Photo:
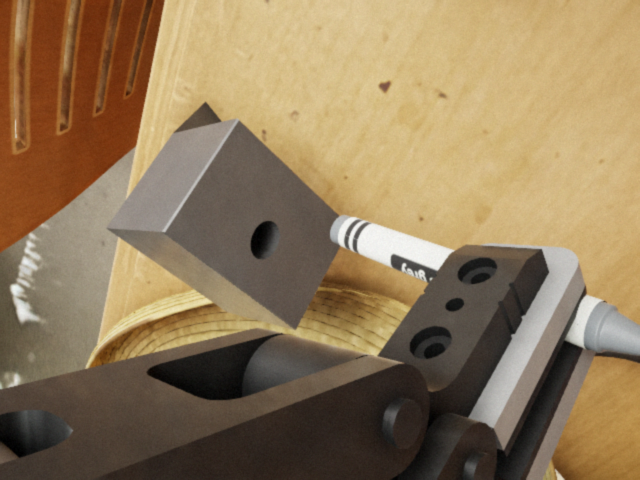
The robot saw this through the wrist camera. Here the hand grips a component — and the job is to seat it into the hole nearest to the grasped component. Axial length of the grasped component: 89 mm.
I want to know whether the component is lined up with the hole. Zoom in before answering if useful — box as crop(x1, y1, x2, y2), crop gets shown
crop(210, 100, 450, 340)
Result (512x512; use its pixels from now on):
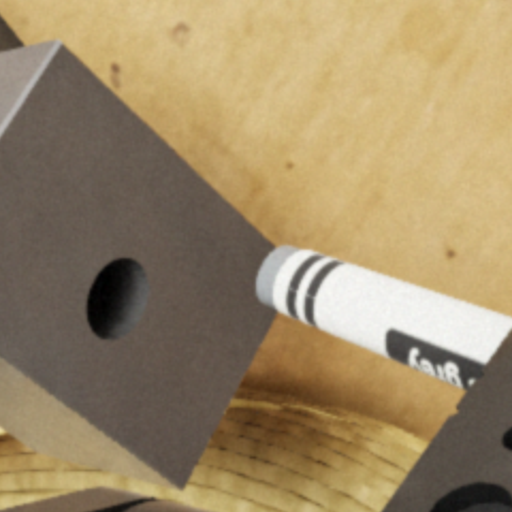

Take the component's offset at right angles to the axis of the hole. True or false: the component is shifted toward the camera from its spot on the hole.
False

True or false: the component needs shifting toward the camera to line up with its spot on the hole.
True

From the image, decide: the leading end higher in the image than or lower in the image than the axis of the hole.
Higher

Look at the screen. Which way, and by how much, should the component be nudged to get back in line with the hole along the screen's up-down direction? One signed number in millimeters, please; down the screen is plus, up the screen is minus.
+4.5 mm

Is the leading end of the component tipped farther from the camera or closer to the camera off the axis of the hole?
Farther

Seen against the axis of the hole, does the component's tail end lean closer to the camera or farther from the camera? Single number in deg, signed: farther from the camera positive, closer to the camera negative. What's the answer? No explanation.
-6

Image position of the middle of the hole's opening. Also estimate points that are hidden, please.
(118, 298)

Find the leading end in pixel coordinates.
(274, 273)

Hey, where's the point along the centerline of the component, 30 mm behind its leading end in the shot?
(428, 330)

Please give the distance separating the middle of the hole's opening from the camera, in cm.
17.8 cm

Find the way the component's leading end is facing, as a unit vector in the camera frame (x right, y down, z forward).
[-0.53, -0.22, 0.82]

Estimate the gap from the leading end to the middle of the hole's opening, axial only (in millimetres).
27.4 mm

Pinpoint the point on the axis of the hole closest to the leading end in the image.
(240, 307)

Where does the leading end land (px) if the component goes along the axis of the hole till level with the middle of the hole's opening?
(150, 269)
